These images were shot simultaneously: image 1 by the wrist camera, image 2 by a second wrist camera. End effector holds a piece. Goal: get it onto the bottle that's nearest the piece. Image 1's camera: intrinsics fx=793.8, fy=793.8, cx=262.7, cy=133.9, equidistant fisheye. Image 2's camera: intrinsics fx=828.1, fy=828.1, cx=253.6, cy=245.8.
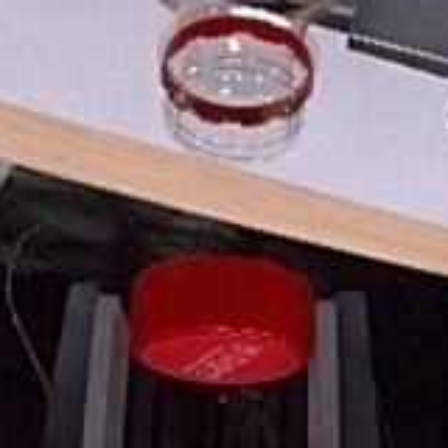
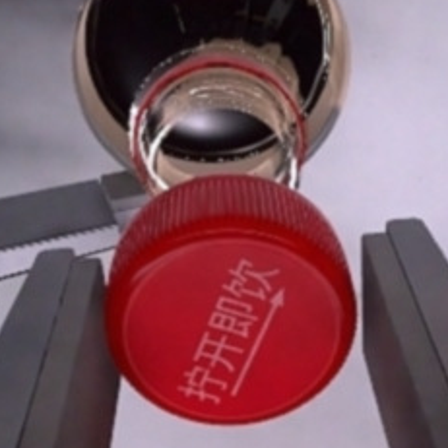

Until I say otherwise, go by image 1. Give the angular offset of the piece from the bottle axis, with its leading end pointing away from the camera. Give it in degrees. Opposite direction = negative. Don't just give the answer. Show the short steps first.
Leading end at (223, 290)
10 mm back along its center line: (221, 347)
If it were straight, that would be at (219, 347)
The difference has a component of 0.1 px nearer to the camera
At about 1.91 px/mm, that's 0.1 / 1.91 = 0.1 mm
Its back end leans asin(0.1 / 10) = 1° that way, so its leading end points further from the camera
=> 1
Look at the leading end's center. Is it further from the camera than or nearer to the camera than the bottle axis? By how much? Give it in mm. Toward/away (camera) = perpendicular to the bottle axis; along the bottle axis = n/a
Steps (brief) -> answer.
Image 1: leading end at (223, 290), bottle at (233, 131)
Image 2: leading end at (229, 278), bottle at (221, 173)
Let g be the gap along the axis, d the offset away from image 1's camera, and s the offset to the right in image 1
s ≈ 0.2 mm
In image 1 it looks 26.6 mm out along the axis: 0.83 g + 0.56 d = 26.6
In image 2 it looks 13.4 mm out along the axis: 0.4 g - 0.92 d - 0.04 s = 13.4
Solving: g = 32.4 mm, d = -0.5 mm
=> 0.5 mm nearer
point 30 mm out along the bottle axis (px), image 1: (223, 278)
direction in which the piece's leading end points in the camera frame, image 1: [0.02, -0.83, 0.56]
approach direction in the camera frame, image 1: [0.04, -0.83, 0.55]
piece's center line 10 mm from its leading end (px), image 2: (231, 322)
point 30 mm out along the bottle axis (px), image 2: (230, 266)
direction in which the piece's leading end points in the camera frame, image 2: [-0.05, -0.48, 0.87]
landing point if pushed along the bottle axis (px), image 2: (220, 176)
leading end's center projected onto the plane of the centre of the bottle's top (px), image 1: (234, 129)
